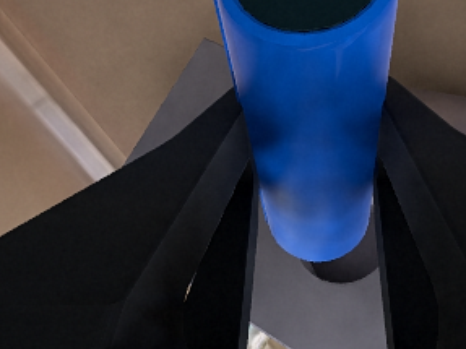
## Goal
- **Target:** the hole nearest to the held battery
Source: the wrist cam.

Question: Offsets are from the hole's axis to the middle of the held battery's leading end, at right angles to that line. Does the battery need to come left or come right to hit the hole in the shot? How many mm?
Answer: Left, 1.0 mm
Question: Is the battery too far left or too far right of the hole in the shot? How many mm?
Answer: Right, 1.0 mm
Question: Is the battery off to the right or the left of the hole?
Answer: It's off to the right.
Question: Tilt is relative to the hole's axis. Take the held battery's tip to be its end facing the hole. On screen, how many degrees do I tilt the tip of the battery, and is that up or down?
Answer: 6°, up
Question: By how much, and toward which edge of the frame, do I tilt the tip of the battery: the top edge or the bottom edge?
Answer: 6° toward the top edge
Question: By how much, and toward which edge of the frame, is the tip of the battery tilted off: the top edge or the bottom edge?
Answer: 6° toward the bottom edge
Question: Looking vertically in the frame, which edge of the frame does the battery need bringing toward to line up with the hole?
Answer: The top edge
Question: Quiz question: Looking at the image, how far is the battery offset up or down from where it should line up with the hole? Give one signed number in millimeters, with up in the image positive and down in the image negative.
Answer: -4.8 mm
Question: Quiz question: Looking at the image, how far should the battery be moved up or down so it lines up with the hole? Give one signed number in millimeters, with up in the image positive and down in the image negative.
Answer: +4.8 mm
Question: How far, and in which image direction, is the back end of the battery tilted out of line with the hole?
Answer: 12° to the right
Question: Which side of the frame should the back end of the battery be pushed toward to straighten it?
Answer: Left
